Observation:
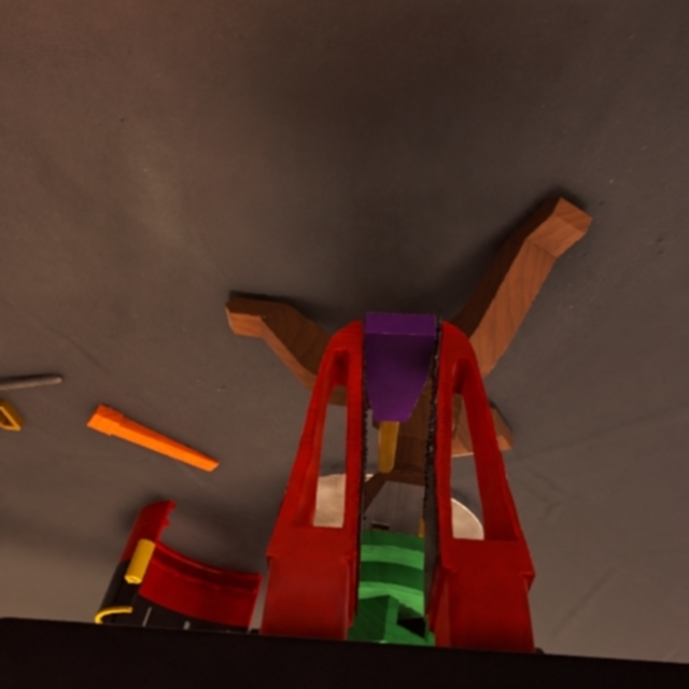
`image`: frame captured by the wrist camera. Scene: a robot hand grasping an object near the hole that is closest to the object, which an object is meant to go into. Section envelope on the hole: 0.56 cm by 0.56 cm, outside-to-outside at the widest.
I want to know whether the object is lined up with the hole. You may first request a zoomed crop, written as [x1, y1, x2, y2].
[300, 390, 480, 570]
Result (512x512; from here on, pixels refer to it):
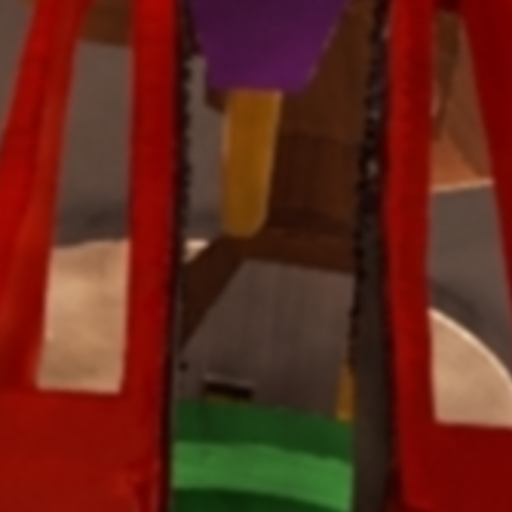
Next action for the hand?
Swing the object's back end 3.8° away from the camera, pivoting on its leading end. Turn it 7.5° clockwise, as seen from its back end. Move the object 8.0 mm toward the camera. Then push it straight in.
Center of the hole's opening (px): x=226, y=404
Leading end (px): x=240, y=218
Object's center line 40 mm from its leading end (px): x=260, y=32
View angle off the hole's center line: 24.0°
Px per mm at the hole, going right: 8.3
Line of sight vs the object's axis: 25.6°
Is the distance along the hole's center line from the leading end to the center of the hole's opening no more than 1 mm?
No
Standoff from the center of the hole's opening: 30.9 mm
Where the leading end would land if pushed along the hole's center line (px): x=231, y=343
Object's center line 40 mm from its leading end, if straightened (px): x=254, y=8
